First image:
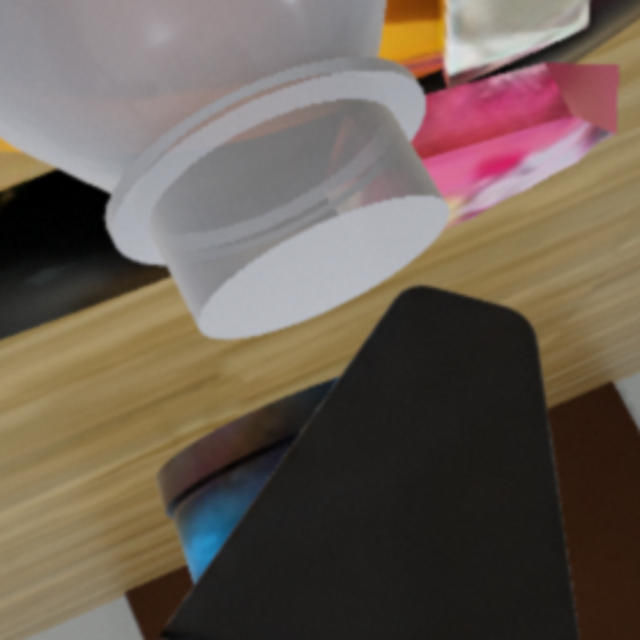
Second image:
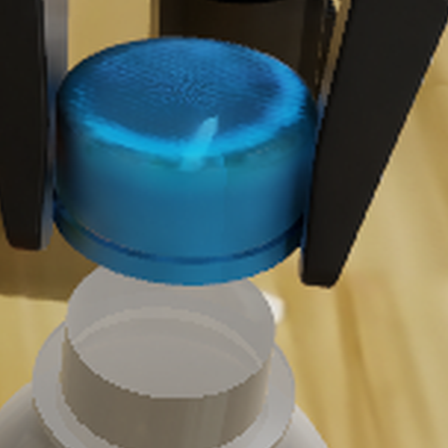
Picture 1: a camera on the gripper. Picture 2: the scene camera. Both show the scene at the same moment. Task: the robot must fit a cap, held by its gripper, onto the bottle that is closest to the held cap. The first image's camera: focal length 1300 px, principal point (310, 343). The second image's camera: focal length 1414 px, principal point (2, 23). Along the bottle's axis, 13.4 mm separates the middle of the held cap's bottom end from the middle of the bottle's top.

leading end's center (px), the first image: (325, 424)
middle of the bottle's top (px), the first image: (325, 271)
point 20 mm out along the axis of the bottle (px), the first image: (419, 463)
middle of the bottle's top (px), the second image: (170, 320)
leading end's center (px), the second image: (178, 205)
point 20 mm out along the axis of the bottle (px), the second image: (176, 196)
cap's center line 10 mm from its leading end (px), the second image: (182, 136)
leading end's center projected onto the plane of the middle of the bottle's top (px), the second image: (174, 285)
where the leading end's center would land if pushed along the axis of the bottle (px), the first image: (264, 294)
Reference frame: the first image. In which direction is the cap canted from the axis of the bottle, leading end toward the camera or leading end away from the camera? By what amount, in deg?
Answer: 1° away
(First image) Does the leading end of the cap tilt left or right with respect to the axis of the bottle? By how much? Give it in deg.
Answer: 5° right
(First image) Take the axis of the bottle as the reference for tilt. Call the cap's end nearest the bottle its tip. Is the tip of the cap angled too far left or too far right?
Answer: Too far right
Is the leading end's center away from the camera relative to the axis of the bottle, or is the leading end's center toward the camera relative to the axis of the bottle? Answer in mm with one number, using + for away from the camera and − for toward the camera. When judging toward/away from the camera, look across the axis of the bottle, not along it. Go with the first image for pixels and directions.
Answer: -1.8
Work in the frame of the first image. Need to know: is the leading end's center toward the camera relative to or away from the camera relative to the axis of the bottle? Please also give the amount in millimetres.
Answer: 1.8 mm toward
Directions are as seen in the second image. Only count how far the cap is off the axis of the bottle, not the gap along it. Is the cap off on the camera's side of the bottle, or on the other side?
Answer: the other side
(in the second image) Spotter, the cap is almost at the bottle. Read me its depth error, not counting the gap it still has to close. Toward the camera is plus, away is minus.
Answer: -6.3 mm
